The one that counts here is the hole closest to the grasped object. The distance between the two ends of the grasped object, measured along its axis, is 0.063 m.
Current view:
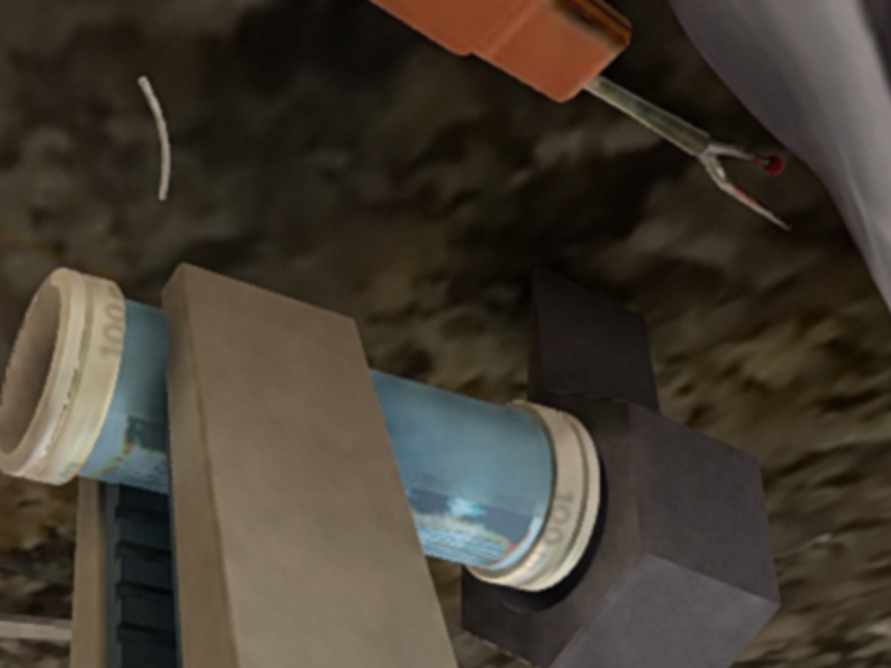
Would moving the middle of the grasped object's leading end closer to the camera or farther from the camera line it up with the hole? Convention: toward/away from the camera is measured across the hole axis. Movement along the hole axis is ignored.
farther

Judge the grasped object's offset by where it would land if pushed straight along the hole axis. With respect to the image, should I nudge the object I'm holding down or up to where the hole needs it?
down

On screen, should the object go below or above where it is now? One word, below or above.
below

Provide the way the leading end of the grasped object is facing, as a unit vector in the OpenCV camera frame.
[0.89, 0.29, 0.36]

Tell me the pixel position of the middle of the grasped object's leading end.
(543, 500)

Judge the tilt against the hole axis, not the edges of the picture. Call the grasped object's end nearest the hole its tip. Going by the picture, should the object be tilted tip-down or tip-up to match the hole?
tip-down

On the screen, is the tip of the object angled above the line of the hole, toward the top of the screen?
Yes

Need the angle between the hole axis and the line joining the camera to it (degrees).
54

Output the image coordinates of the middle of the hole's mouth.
(541, 519)

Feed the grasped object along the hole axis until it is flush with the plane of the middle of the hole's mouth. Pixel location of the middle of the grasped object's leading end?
(561, 508)

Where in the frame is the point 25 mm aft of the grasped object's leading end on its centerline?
(352, 451)

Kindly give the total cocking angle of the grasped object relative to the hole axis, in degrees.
6
